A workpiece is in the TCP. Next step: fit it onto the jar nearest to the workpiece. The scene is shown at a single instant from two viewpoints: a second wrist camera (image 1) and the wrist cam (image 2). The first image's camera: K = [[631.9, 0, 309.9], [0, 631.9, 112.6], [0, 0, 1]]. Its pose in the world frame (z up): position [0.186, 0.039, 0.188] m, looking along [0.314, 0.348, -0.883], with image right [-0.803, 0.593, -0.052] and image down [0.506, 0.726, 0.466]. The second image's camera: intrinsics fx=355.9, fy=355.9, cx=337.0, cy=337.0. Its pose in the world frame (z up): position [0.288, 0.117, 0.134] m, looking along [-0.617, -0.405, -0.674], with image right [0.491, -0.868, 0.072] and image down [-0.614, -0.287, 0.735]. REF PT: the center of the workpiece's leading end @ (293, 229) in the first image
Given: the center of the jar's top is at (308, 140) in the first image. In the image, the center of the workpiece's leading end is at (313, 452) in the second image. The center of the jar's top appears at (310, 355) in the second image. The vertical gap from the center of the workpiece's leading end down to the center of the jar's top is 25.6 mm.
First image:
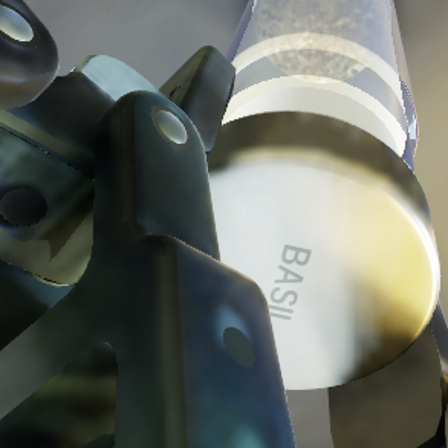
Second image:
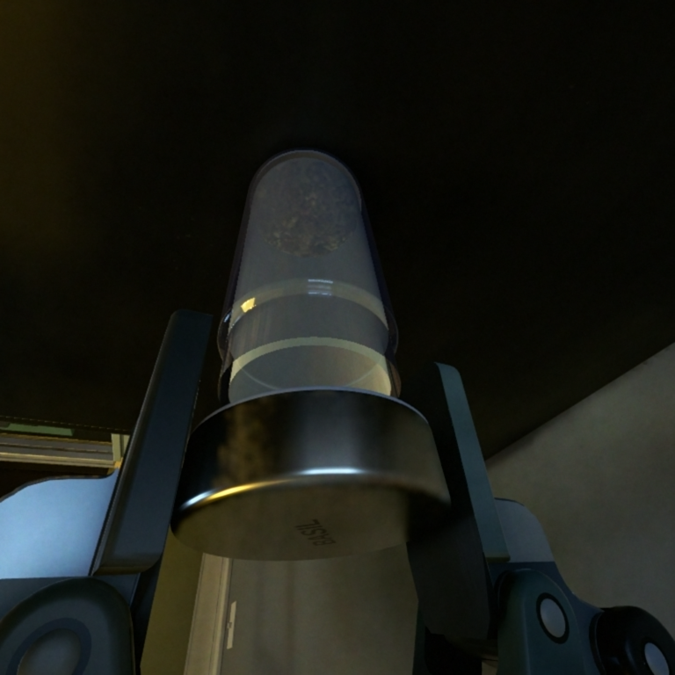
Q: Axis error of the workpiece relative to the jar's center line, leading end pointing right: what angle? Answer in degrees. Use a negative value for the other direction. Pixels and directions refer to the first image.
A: 0
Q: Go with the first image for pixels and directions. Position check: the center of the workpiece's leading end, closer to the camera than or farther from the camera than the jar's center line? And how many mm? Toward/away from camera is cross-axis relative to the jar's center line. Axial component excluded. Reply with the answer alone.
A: Farther, 2.1 mm
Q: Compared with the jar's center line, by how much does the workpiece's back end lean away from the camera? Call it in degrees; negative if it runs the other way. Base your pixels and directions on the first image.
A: -1
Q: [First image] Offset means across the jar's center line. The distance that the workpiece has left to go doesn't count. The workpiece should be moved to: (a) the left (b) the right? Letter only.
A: b
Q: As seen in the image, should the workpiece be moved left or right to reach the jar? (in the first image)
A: Right
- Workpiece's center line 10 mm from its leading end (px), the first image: (288, 270)
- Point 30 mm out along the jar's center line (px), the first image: (298, 236)
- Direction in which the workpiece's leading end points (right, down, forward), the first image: [0.05, -0.46, 0.89]
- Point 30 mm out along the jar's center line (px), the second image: (313, 480)
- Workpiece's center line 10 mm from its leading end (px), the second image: (314, 508)
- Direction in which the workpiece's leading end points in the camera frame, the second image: [-0.08, -0.74, 0.67]
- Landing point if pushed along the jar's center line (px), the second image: (310, 349)
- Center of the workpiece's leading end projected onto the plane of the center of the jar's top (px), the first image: (303, 149)
